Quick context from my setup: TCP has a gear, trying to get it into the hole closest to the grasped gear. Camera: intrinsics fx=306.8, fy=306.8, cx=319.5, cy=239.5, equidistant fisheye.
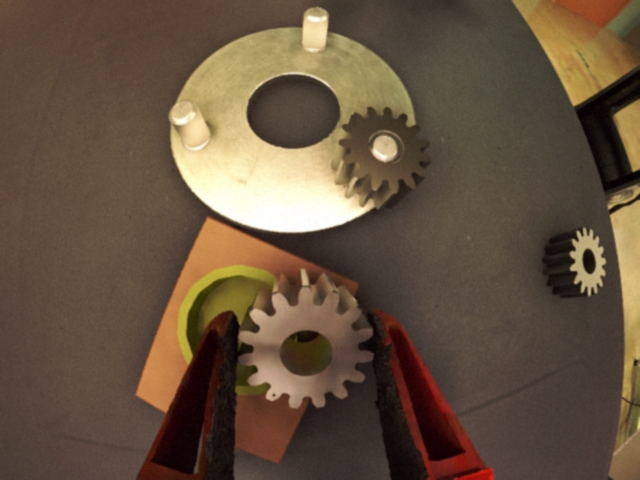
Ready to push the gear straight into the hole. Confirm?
No. Tilt the gear's tail end 16 degrees toward the top of the picture, pivoting on its leading end. Shift the gear 25 mm left and 4 mm toward the bottom of the picture. Then push it straight in.

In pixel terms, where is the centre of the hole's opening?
[239, 332]

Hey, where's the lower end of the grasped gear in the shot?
[303, 323]

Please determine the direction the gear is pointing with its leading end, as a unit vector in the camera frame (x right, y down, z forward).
[-0.09, -0.10, 0.99]

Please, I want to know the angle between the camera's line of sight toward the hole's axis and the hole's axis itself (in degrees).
12 degrees

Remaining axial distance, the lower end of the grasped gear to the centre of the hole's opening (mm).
Unclear from nearly end-on: probably 5 to 19 mm. A side view would settle it.

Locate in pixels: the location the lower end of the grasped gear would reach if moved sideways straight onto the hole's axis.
[236, 334]

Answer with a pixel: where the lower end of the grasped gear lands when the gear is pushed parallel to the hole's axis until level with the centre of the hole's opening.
[302, 322]
